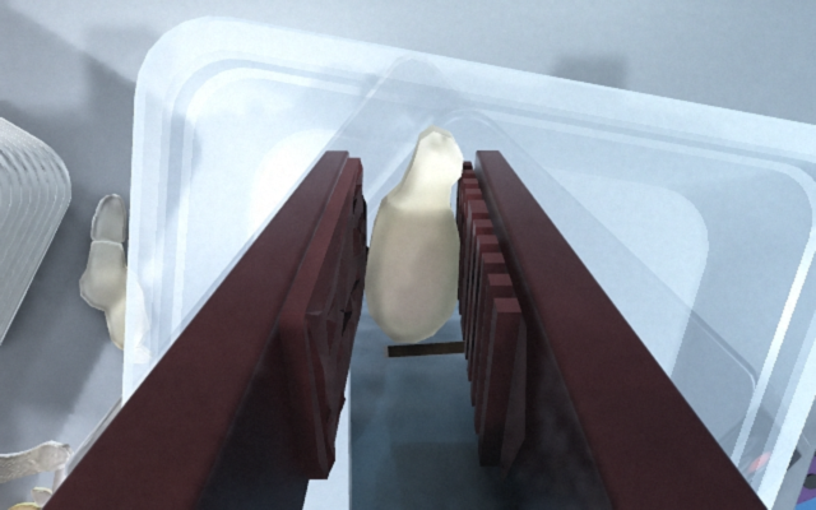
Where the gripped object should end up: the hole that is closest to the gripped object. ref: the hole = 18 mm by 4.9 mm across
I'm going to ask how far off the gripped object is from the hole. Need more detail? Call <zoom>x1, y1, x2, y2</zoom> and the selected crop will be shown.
<zoom>230, 0, 600, 370</zoom>
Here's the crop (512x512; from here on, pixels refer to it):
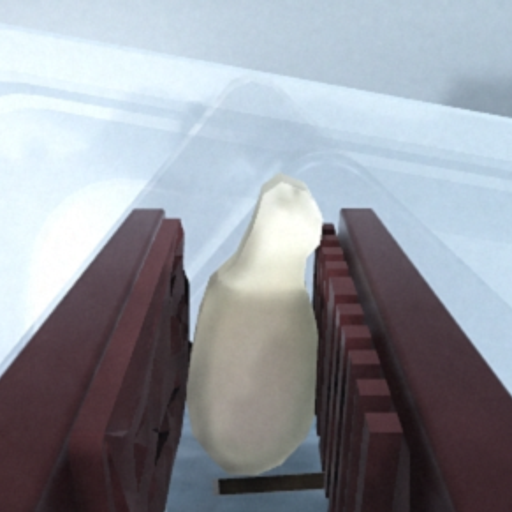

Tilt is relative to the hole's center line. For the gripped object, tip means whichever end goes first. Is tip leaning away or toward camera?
away

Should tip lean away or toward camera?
toward

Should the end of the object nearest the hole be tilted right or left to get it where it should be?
right

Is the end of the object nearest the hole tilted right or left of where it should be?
left

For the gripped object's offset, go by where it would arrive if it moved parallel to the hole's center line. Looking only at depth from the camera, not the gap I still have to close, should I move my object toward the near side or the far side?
Toward the far side.

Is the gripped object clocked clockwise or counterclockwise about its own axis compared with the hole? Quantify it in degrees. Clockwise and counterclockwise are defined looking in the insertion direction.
2° counterclockwise

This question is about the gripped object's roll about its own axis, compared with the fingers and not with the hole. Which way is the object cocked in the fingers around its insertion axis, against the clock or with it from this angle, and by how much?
Against the clock, 10°

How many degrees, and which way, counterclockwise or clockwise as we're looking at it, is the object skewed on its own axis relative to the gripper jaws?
10 degrees counterclockwise

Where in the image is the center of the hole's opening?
(289, 482)

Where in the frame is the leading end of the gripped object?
(245, 469)

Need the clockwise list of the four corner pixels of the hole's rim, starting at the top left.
(216, 479), (352, 470), (364, 486), (219, 495)

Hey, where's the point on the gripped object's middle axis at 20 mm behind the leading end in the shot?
(267, 315)

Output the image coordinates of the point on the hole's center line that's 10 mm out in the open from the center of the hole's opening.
(289, 405)

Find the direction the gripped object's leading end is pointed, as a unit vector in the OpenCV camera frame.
[-0.12, 0.92, 0.38]

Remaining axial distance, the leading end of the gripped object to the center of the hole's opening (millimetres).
2.3 mm

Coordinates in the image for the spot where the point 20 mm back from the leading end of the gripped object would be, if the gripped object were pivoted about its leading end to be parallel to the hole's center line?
(244, 307)
